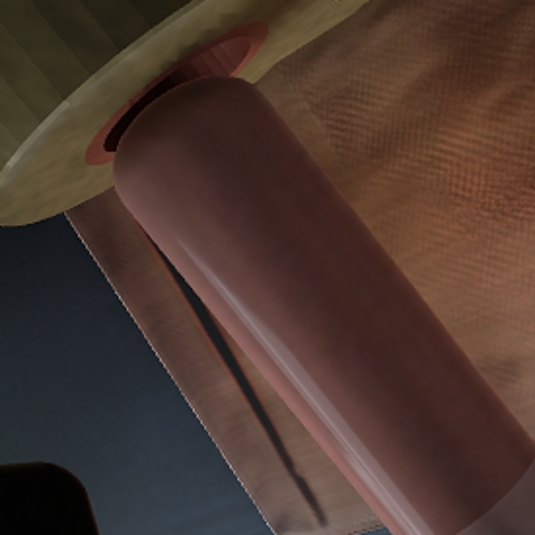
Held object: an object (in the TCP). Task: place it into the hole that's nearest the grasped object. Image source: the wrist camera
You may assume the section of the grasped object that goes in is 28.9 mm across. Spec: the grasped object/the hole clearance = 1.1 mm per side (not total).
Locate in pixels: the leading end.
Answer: (161, 106)
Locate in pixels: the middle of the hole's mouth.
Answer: (179, 96)
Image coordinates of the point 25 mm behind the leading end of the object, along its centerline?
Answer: (258, 229)
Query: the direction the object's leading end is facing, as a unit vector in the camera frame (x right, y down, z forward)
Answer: [-0.61, -0.78, -0.11]
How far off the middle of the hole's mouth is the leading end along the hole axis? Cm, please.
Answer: 0.12 cm
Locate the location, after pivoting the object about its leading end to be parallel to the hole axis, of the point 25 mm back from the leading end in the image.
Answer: (259, 230)
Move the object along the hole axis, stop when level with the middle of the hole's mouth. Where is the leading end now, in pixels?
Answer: (156, 100)
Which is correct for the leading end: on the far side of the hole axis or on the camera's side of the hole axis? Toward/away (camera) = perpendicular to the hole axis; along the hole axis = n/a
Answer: Camera's side
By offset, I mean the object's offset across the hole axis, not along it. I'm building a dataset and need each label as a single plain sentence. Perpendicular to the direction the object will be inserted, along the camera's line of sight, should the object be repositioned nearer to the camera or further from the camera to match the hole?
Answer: It should be repositioned further from the camera.
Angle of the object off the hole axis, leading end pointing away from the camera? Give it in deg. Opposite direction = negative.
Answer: 5
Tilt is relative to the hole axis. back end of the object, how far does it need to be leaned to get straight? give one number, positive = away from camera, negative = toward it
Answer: +5°
